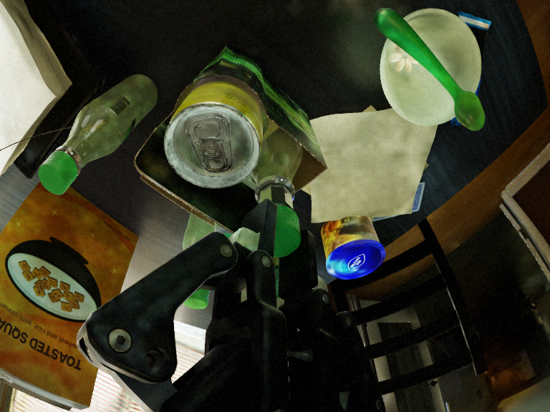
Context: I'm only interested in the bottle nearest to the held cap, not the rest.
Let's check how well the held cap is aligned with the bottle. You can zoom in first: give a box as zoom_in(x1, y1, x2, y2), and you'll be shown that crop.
zoom_in(240, 180, 340, 280)
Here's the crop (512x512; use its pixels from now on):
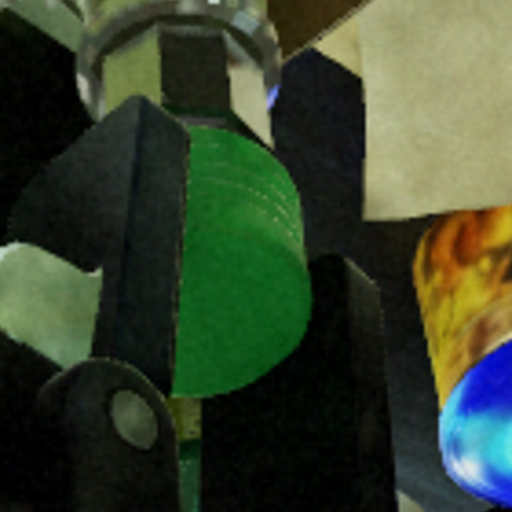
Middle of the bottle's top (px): [185, 170]
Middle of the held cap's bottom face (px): [185, 210]
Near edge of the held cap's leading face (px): [179, 118]
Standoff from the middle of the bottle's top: 2.8 mm
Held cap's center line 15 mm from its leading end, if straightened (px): [192, 311]
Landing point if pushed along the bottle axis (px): [184, 193]
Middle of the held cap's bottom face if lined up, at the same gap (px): [186, 187]
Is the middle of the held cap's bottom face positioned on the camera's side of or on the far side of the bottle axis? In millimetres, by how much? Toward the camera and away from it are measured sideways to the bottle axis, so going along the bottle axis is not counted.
Far side, 3.7 mm
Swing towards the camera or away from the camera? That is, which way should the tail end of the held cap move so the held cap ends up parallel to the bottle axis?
Away
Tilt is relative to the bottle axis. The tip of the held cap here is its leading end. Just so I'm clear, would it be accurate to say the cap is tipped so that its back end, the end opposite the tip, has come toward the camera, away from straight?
Yes
